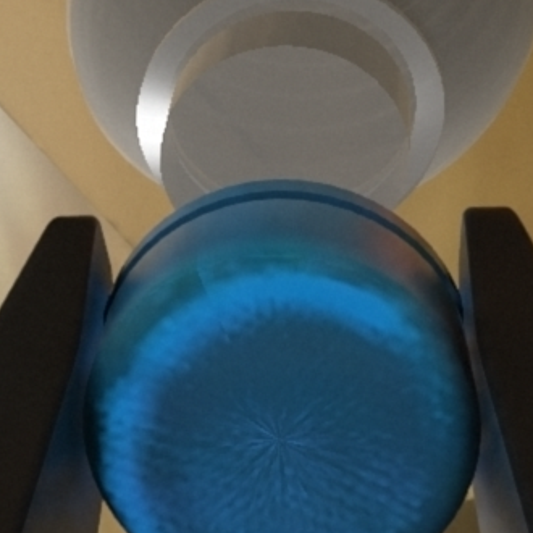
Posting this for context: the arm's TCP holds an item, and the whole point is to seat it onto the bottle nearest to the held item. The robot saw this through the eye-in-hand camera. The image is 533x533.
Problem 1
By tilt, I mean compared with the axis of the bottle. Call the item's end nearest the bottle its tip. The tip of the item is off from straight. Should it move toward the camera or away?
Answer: toward

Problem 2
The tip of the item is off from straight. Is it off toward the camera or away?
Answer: away

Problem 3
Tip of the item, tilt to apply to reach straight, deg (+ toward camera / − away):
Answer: 9°

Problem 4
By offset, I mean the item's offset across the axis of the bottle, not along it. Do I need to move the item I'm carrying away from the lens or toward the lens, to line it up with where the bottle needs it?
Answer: I need to move it toward the lens.

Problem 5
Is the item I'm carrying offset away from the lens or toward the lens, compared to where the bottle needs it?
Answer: It's offset away from the lens.

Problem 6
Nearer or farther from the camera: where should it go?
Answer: nearer
